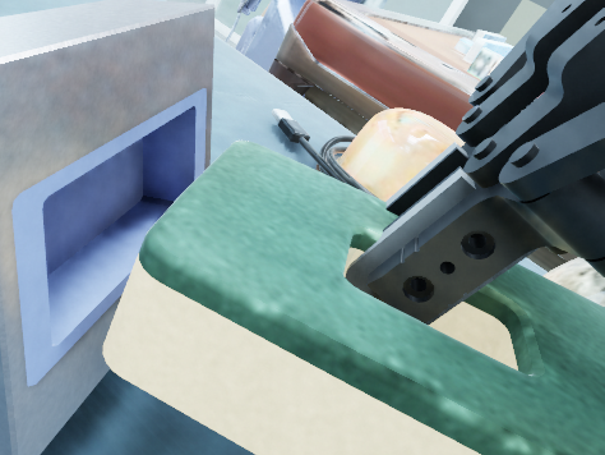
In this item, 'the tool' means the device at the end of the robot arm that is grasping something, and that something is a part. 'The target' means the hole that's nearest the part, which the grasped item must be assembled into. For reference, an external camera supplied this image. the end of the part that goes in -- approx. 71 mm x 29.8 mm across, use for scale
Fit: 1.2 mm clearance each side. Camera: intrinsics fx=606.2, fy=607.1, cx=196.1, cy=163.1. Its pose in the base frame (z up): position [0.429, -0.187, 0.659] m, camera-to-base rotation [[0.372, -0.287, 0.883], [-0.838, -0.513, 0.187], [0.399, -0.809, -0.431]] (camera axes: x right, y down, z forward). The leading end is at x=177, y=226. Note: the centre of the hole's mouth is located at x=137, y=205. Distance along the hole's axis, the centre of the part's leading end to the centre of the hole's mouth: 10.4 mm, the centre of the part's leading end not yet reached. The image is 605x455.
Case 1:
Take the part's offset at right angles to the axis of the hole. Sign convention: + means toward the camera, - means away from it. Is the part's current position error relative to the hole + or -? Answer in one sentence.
The error is -.
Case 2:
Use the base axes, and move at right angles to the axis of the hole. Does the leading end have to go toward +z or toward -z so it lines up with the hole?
+z
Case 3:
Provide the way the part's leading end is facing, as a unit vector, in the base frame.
[-0.05, 1.00, -0.08]
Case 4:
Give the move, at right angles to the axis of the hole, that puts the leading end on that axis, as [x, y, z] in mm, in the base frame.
[-0.1, 1.4, 3.2]
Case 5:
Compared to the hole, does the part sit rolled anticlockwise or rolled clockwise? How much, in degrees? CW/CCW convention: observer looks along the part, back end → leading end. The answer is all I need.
clockwise, 1 degree
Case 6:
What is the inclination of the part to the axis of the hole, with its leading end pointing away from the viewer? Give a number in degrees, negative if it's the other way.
-11
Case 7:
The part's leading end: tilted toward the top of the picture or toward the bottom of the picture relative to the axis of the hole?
up
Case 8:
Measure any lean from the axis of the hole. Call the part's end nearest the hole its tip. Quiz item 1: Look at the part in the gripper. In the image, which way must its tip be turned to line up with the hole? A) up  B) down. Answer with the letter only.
B
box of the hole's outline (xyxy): [41, 104, 196, 350]
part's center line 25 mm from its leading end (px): x=273, y=275
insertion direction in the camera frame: [-0.93, -0.15, 0.34]
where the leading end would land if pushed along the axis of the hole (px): x=137, y=218
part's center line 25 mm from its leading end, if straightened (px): x=280, y=247
